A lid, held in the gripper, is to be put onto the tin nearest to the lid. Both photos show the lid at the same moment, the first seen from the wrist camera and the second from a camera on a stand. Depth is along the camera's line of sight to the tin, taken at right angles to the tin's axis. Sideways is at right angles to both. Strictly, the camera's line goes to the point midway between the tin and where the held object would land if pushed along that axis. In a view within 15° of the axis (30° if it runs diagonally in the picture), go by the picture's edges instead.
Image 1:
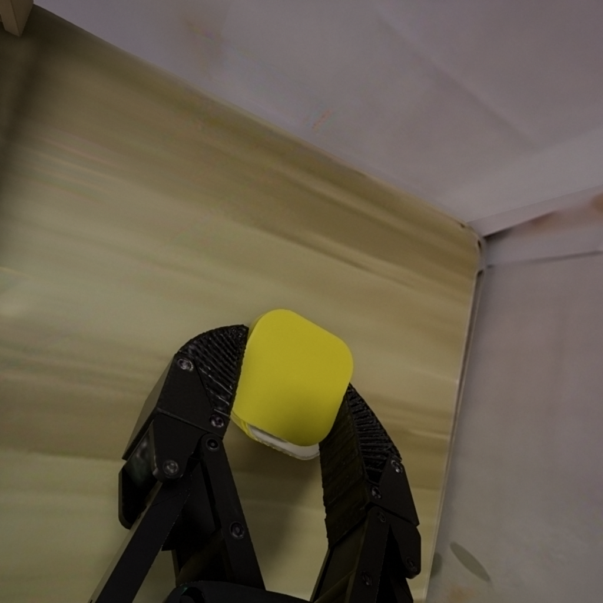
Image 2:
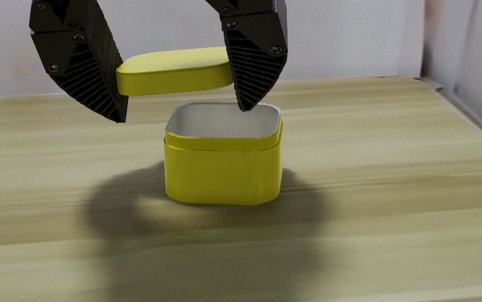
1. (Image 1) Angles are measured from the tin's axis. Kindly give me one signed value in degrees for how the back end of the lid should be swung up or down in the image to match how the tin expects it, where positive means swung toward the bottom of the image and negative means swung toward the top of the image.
+6°
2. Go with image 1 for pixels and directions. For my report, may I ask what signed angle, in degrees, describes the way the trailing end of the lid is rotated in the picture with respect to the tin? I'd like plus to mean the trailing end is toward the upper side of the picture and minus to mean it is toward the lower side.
+6°
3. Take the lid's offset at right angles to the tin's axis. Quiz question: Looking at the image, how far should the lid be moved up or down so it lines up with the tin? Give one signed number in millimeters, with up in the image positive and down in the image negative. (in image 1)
-9.9 mm
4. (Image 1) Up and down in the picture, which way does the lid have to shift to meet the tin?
Down
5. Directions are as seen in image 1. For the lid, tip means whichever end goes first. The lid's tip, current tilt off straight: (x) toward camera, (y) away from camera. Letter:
y
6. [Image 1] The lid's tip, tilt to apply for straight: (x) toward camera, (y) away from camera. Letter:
x
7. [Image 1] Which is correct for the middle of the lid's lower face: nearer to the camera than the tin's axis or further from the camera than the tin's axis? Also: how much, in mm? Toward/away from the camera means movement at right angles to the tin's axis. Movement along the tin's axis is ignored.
Nearer, 21.5 mm
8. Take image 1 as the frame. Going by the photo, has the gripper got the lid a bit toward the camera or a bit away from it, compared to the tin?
A bit toward the camera, 21.5 mm.
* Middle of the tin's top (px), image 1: (300, 403)
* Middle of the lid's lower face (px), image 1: (286, 376)
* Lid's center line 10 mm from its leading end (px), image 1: (294, 376)
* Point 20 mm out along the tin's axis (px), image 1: (318, 411)
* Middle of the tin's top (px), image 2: (224, 119)
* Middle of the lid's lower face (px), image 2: (180, 81)
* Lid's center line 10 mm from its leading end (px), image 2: (178, 60)
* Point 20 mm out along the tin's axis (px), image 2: (223, 79)
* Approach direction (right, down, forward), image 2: [0.01, 0.93, 0.36]
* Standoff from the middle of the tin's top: 15.8 mm
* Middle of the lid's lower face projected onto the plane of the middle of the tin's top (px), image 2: (181, 112)
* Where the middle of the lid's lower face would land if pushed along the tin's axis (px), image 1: (274, 372)
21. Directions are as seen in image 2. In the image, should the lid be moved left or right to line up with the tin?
Right
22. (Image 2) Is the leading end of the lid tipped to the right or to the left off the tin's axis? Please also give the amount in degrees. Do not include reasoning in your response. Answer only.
Right, 5°
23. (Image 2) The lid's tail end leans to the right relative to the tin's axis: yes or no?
No
